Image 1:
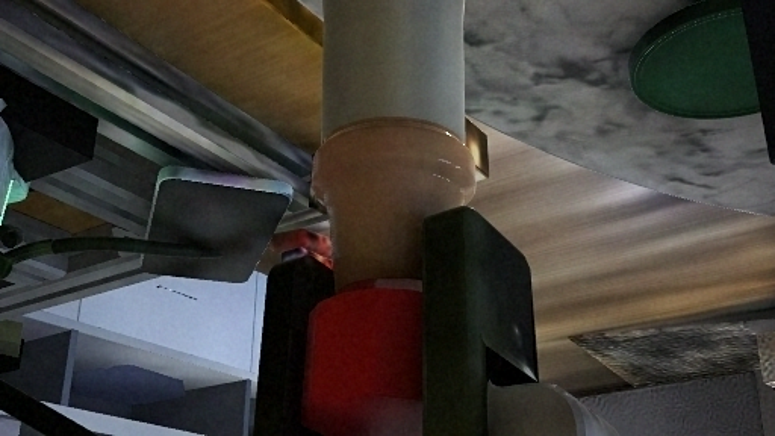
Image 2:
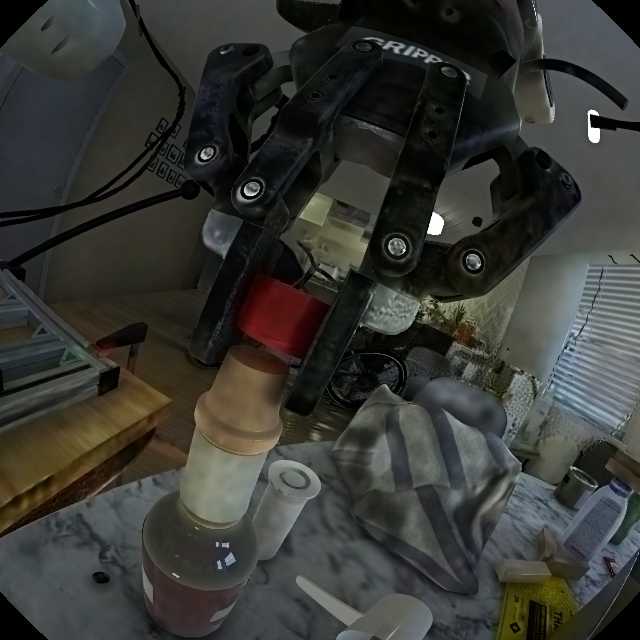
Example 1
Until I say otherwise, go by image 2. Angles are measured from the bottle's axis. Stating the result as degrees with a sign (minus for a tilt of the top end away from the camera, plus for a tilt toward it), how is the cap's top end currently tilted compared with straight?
-6°
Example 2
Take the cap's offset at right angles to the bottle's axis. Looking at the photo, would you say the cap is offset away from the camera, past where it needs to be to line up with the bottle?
Yes
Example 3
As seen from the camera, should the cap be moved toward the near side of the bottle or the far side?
near
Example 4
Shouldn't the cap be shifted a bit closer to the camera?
Yes
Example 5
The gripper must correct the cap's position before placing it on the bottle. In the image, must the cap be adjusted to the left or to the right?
To the left
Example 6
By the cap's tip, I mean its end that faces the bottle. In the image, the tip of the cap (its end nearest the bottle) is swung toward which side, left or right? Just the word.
left
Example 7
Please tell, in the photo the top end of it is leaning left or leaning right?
right
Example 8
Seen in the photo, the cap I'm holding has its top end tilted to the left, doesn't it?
No
